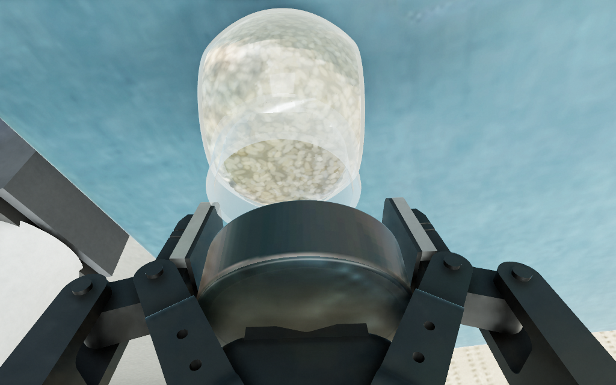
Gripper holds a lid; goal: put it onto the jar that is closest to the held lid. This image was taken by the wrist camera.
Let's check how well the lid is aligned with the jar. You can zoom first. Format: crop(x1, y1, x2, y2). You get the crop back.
crop(130, 35, 480, 385)
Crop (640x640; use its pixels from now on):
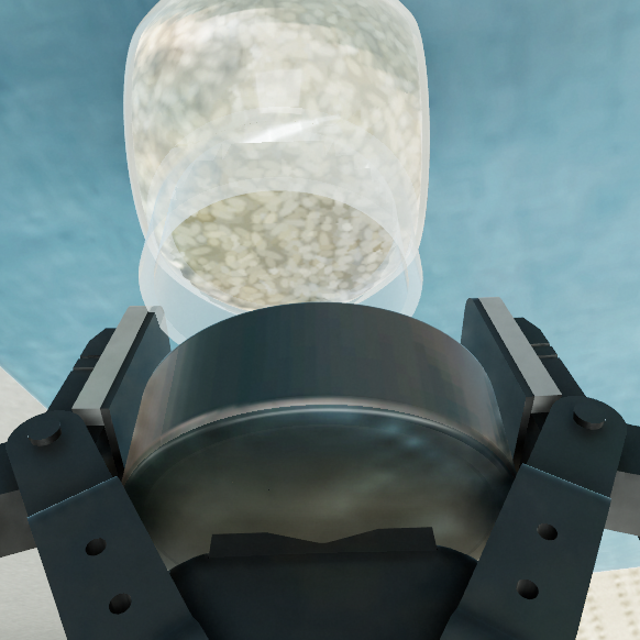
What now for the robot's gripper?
Swing the lid's back end 4° further from the camera, pivoting on its leading end. Move the lid 7.3 mm to the left and 5.8 mm nearer to the camera. Then push it straight on.
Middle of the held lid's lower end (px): (319, 427)
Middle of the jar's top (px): (282, 293)
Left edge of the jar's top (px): (139, 294)
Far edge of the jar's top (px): (285, 377)
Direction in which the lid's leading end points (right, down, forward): [-0.02, -0.66, 0.75]
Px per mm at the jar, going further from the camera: 3.2
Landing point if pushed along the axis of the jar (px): (315, 311)
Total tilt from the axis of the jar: 4°
